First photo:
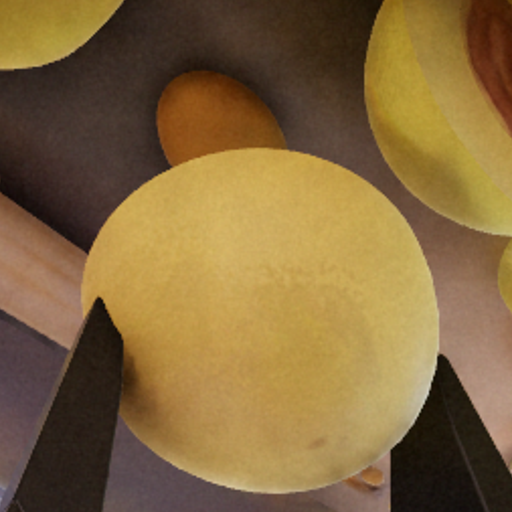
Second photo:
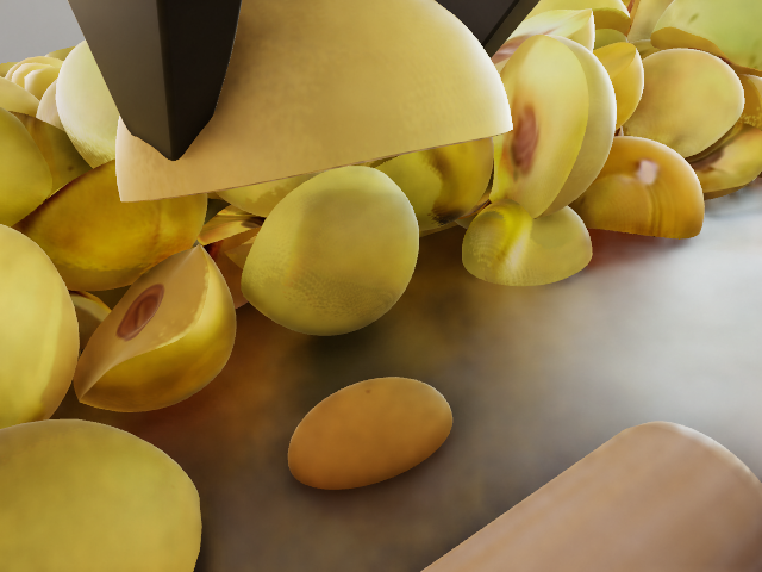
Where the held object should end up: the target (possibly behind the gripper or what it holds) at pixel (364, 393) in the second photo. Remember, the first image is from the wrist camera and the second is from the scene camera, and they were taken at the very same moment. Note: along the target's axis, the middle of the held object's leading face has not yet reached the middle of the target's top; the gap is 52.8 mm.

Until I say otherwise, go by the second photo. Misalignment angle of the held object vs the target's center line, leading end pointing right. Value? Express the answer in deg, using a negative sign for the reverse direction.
1

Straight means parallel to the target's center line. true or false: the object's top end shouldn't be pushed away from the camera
true

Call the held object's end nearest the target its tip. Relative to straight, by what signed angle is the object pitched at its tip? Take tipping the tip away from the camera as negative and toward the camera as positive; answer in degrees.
+5°
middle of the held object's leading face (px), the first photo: (268, 318)
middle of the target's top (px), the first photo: (232, 169)
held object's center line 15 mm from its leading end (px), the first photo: (288, 372)
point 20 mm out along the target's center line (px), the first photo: (242, 213)
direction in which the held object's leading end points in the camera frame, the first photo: [-0.22, -0.60, 0.77]
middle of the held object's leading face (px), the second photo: (328, 163)
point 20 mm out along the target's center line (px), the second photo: (348, 318)
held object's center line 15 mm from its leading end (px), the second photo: (310, 76)
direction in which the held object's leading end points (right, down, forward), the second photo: [0.18, 0.93, 0.32]
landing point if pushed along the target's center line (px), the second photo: (373, 391)
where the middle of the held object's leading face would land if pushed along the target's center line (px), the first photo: (235, 177)
